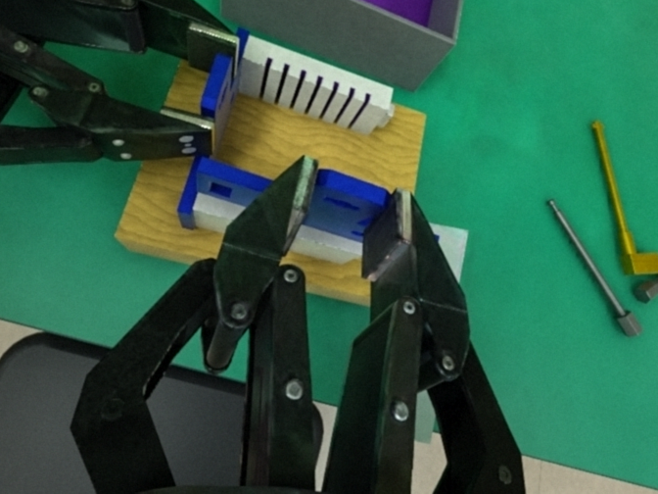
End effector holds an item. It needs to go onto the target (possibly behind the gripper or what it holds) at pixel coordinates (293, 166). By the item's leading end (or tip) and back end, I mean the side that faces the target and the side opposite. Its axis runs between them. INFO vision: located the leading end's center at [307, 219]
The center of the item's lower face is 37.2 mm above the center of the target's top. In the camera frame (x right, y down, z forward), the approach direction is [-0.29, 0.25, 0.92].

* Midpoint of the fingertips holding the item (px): [343, 199]
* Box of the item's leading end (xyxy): [196, 179, 403, 255]
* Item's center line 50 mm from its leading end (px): [341, 197]
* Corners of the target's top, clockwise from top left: [191, 30], [426, 113], [397, 305], [112, 237]
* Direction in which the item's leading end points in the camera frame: [-0.32, 0.18, 0.93]
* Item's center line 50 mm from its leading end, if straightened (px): [336, 187]
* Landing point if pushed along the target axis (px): [293, 235]
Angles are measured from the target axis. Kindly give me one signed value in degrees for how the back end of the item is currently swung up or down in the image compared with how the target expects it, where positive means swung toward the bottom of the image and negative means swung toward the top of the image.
+4°
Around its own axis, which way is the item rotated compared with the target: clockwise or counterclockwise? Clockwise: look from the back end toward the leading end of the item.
Clockwise
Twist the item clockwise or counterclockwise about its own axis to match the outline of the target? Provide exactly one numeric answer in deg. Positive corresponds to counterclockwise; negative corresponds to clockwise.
2
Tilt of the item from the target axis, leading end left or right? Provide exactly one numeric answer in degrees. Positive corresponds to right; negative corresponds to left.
-2
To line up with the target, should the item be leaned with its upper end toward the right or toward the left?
Its upper end should be leaned toward the left.
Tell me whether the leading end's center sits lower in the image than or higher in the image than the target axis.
Lower
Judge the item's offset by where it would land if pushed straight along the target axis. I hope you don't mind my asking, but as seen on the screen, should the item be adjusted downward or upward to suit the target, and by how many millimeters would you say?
Upward, 40.0 mm
